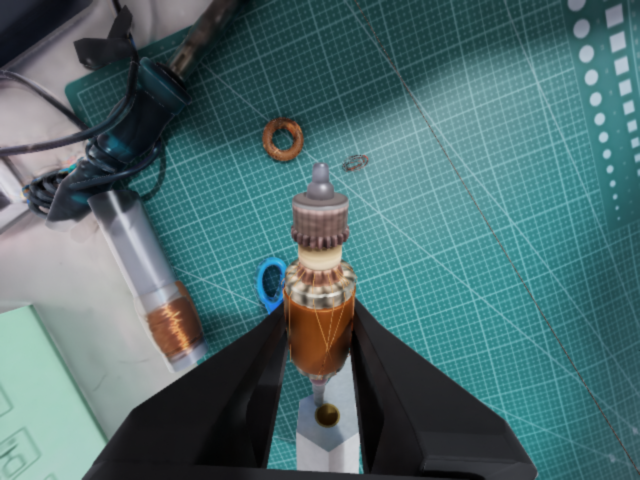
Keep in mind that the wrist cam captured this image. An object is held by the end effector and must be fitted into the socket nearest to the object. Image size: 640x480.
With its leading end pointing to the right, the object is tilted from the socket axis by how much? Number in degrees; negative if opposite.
-1

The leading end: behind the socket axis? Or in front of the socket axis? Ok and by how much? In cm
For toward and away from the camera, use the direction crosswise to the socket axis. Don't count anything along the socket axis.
0.2 cm behind

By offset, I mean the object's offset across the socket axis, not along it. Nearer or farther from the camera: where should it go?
nearer

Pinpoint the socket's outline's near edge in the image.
[327, 425]

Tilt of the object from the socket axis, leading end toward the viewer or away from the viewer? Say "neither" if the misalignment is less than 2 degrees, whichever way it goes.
Away

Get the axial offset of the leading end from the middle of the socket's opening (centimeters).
0.7

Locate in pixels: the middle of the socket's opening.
[327, 414]

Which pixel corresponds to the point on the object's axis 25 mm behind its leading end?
[318, 381]

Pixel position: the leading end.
[318, 402]

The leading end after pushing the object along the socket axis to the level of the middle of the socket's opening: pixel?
[318, 411]

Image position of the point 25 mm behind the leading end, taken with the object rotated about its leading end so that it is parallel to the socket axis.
[318, 368]

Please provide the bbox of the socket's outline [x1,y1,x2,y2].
[316, 405, 337, 425]

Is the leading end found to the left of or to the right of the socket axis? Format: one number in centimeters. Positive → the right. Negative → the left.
-0.6

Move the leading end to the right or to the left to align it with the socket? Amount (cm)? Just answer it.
0.6 cm right
